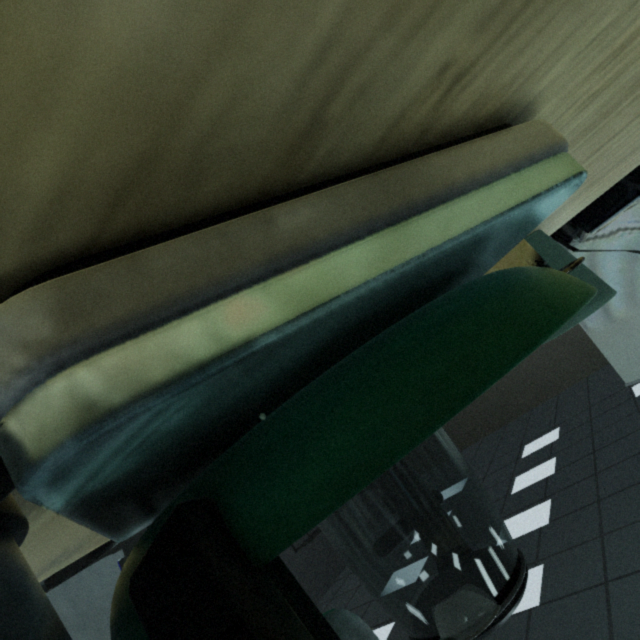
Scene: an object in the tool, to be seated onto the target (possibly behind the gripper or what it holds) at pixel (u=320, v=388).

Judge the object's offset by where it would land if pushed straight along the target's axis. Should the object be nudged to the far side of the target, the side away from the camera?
No
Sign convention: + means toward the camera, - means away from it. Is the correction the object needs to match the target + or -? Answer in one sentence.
The correction is +.
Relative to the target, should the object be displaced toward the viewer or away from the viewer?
Toward the viewer
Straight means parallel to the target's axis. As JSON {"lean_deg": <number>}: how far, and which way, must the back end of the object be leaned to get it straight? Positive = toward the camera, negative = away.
{"lean_deg": -3}
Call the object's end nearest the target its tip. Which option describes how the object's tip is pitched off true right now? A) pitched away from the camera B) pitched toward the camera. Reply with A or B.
A
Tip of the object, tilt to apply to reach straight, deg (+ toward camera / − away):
3°
